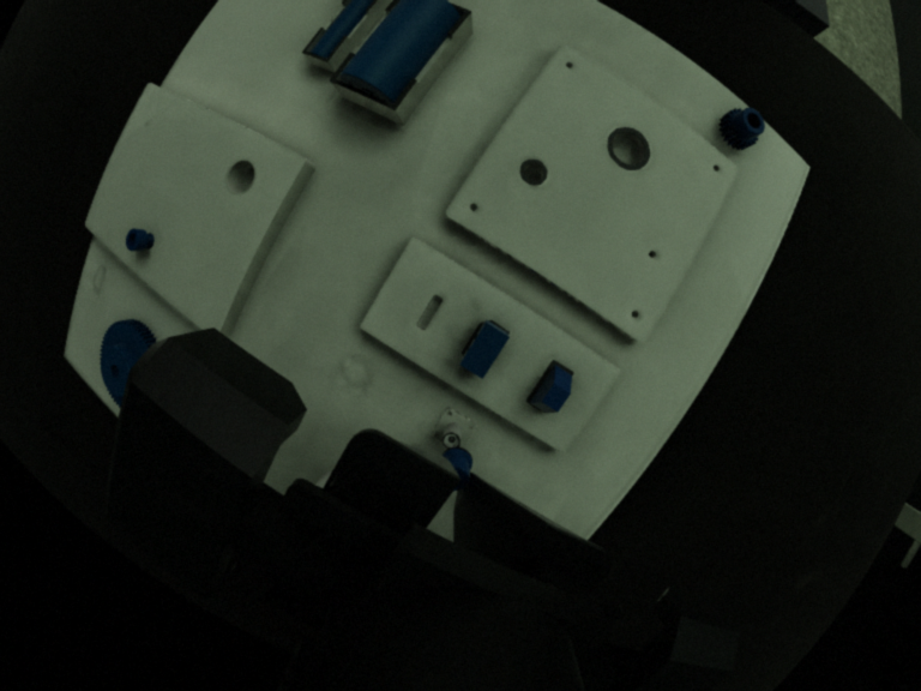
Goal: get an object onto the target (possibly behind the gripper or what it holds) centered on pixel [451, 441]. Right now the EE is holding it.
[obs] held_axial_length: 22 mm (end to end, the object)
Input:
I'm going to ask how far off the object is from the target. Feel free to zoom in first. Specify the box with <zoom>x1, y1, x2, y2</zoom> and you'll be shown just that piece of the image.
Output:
<zoom>400, 400, 520, 520</zoom>
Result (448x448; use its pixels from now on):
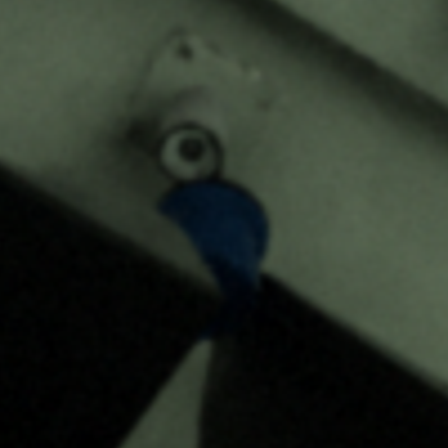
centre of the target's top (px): (189, 155)
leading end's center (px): (210, 225)
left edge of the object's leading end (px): (151, 213)
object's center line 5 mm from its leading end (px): (206, 248)
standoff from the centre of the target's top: 0.0086 m
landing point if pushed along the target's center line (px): (215, 197)
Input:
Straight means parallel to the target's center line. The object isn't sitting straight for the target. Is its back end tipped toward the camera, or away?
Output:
Away
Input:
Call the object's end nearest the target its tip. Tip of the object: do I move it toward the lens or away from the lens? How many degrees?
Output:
Away from the lens, 8°
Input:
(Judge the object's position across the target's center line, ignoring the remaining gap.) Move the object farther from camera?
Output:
No
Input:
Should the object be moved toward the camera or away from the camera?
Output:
toward the camera
